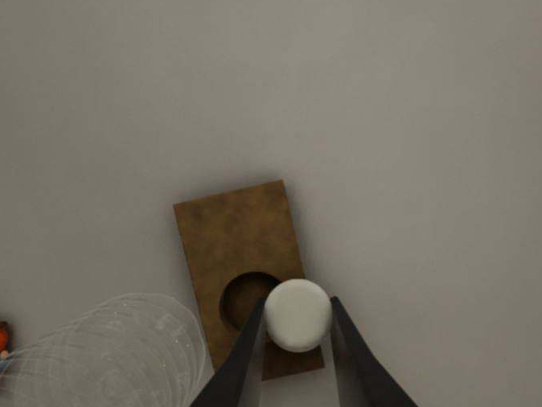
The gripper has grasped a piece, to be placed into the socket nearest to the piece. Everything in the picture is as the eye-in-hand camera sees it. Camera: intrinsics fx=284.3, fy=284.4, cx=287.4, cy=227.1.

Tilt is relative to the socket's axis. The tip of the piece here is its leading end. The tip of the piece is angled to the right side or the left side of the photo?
It is angled to the right side.
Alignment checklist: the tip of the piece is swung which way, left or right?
right
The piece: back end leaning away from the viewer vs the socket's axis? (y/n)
no
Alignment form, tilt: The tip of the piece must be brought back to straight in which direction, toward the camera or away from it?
The tip must be brought back 27° toward the camera.
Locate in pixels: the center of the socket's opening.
x=255, y=308
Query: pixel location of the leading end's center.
x=297, y=316
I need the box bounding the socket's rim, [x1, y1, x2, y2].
[219, 271, 292, 343]
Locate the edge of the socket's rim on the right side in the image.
x=292, y=313
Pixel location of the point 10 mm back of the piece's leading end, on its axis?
x=298, y=313
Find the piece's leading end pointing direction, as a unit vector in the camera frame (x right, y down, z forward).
[0.01, 0.40, 0.92]
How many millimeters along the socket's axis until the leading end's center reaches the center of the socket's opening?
8.7 mm
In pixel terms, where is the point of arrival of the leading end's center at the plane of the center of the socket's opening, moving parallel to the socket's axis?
x=297, y=309
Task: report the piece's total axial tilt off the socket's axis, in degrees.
27°
